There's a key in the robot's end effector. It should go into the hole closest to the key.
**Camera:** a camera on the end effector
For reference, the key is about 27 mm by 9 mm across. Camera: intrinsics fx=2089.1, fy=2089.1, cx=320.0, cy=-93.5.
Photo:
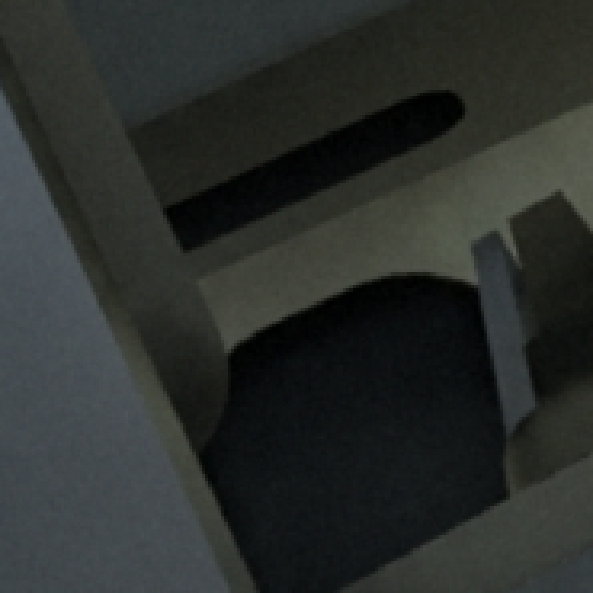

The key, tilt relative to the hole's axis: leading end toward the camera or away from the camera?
Away
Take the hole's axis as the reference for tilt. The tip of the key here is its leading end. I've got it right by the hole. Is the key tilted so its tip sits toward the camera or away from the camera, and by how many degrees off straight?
Tip away from the camera, 5°
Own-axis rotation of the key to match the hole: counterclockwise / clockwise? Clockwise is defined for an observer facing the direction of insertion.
Counterclockwise
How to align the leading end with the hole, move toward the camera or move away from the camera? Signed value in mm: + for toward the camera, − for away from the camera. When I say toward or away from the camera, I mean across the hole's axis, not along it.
8
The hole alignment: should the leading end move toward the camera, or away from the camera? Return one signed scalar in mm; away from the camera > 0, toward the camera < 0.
-8
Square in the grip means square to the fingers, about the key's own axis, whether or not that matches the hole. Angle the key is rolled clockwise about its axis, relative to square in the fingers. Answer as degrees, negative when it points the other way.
5
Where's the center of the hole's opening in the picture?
(279, 183)
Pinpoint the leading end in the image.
(318, 311)
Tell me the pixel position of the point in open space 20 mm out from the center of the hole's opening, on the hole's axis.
(384, 454)
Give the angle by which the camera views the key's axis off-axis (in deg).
68°
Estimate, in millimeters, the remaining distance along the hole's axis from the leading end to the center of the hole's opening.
7 mm
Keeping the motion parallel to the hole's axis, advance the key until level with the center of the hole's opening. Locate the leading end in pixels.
(284, 221)
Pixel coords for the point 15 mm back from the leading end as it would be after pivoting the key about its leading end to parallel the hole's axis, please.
(396, 512)
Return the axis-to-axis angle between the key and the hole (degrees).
5°
